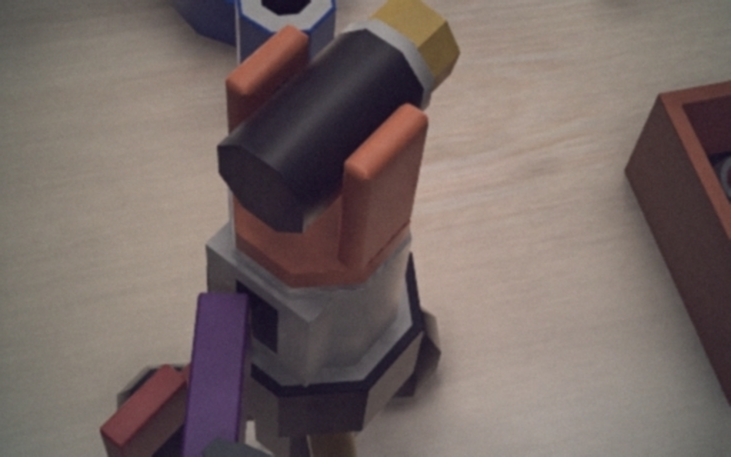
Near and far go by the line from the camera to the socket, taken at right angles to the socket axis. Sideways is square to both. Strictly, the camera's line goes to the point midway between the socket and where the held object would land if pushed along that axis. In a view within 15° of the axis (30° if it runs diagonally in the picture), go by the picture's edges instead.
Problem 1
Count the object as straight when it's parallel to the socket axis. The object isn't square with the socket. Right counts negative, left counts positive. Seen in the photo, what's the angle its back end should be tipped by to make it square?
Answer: 34°
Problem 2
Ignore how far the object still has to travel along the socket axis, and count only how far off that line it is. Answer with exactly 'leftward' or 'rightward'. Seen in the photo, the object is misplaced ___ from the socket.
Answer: leftward
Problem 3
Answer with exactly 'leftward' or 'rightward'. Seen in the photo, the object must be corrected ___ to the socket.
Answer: rightward
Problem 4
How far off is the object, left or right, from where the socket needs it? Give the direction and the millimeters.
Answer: 6 mm left
